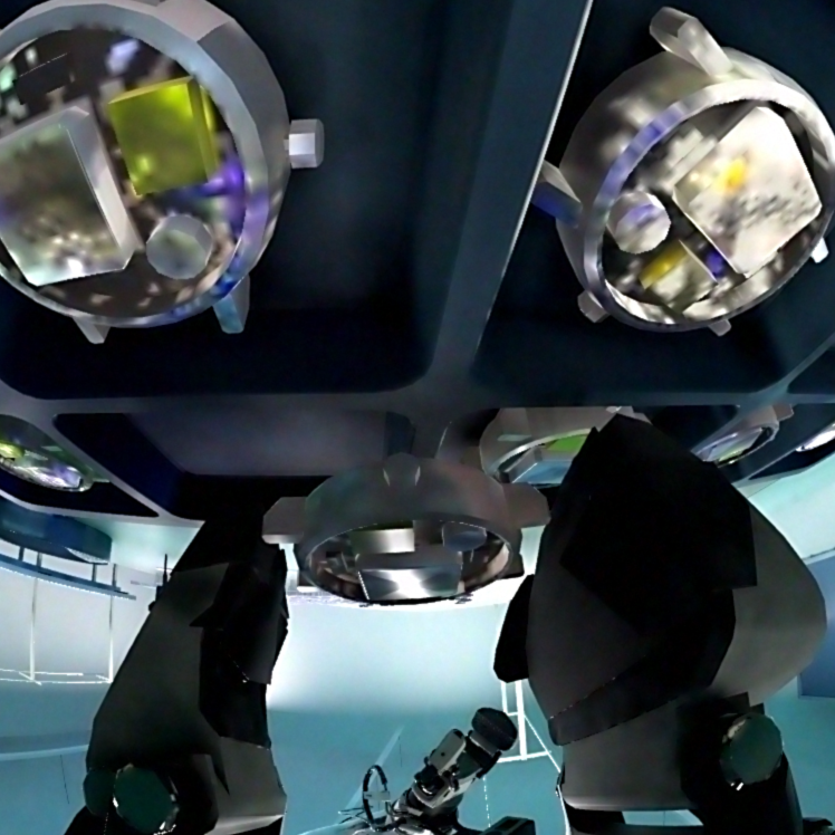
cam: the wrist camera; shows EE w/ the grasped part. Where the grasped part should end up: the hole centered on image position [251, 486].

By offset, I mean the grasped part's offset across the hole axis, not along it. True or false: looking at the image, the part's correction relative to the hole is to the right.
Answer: False
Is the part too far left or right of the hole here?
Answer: right
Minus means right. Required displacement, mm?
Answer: 29.2 mm
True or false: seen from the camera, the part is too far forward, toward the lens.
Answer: True
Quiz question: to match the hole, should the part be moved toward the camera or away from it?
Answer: Away from it
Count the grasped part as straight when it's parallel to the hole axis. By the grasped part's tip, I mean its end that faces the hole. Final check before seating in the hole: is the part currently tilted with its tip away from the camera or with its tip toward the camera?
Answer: It is tilted with its tip 16.9° away from the camera.
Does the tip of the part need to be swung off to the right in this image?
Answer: No.
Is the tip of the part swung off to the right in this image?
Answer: Yes.
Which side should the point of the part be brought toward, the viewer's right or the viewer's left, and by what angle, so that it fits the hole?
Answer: The viewer's left, 3.6°
